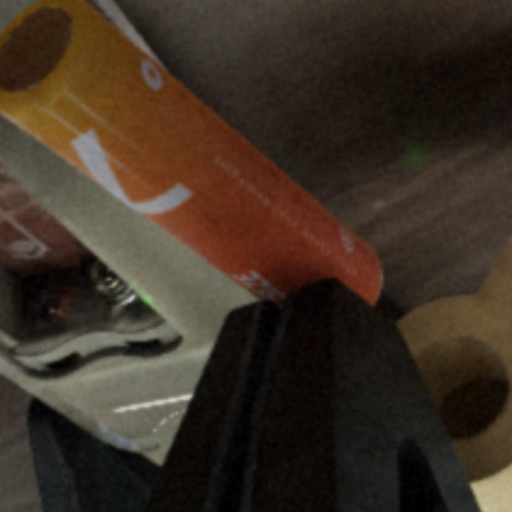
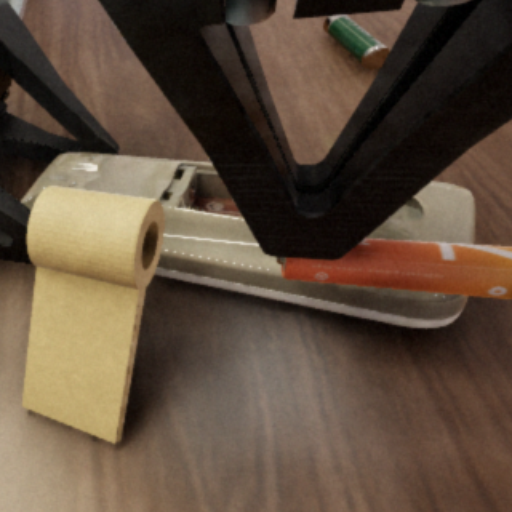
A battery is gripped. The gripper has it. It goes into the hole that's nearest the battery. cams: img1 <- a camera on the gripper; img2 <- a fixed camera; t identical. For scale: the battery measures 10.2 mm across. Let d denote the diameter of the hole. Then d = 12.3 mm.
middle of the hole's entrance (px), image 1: (455, 387)
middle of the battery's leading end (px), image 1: (345, 295)
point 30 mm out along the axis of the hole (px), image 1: (372, 272)
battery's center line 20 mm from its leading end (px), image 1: (225, 200)
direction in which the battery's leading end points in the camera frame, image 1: [0.51, 0.47, 0.72]
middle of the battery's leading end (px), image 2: (277, 255)
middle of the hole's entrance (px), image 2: (150, 245)
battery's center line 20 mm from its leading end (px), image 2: (386, 263)
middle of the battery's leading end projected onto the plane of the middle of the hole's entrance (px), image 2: (154, 234)
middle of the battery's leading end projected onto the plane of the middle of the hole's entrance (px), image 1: (424, 396)
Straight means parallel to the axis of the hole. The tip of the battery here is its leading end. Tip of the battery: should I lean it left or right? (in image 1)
Left.
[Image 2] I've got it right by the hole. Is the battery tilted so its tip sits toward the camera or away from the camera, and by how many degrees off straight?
Tip toward the camera, 10°
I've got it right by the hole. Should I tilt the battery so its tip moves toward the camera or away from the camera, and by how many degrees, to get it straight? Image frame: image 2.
Tip away from the camera, 10°
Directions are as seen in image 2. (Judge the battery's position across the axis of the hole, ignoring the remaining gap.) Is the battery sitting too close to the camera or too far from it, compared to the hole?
Too far
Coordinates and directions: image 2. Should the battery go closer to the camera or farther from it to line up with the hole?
Closer
